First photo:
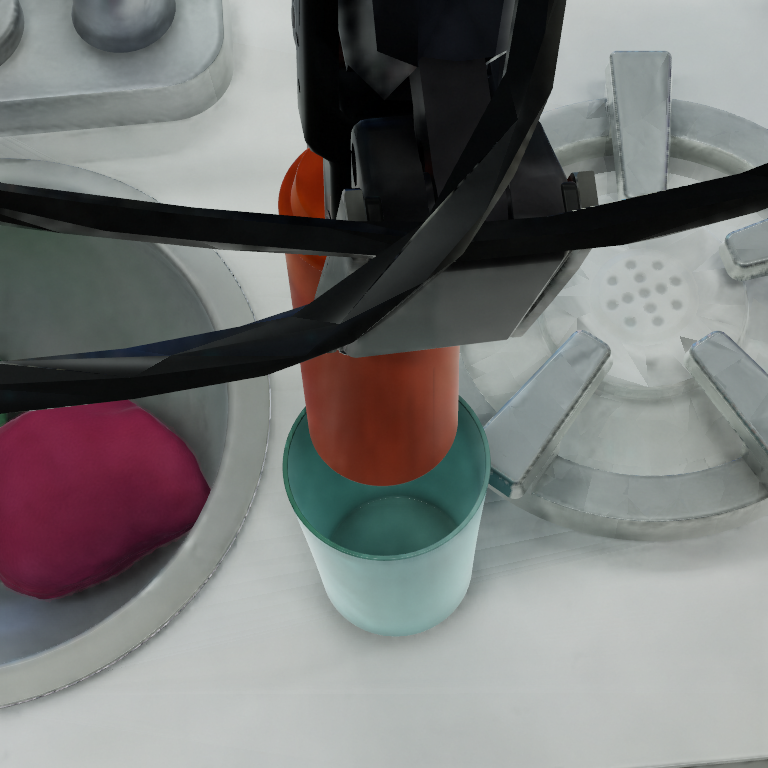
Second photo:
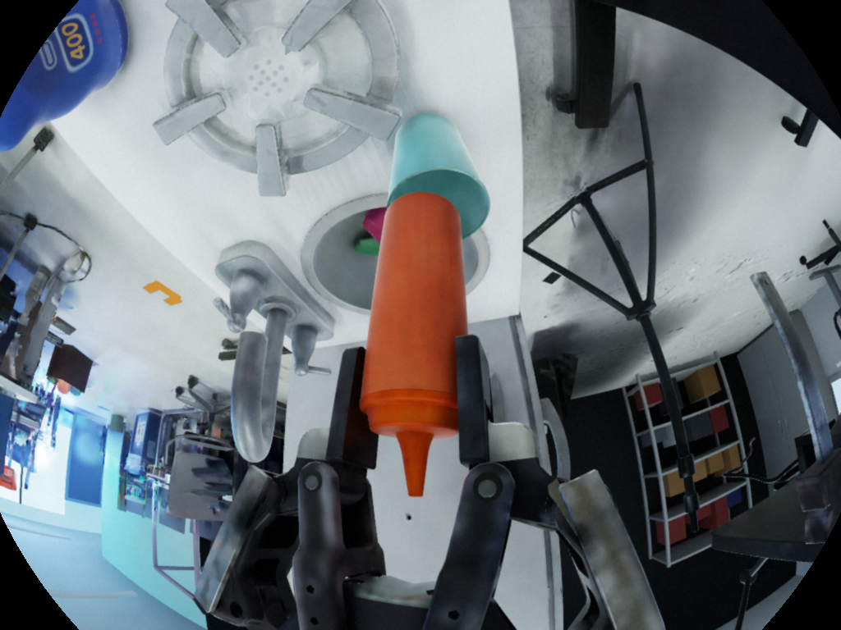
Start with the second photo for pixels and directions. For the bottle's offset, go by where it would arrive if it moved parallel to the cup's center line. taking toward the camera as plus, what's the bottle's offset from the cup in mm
-0.8 mm
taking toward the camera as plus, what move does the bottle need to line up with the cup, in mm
+0.8 mm
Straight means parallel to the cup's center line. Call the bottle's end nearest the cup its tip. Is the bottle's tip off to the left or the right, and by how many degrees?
The right, 5°
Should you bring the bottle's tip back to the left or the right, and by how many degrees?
The left, 5°
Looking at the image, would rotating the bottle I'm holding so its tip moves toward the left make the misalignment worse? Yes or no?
No
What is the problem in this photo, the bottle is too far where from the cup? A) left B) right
A
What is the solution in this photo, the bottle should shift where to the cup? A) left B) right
B
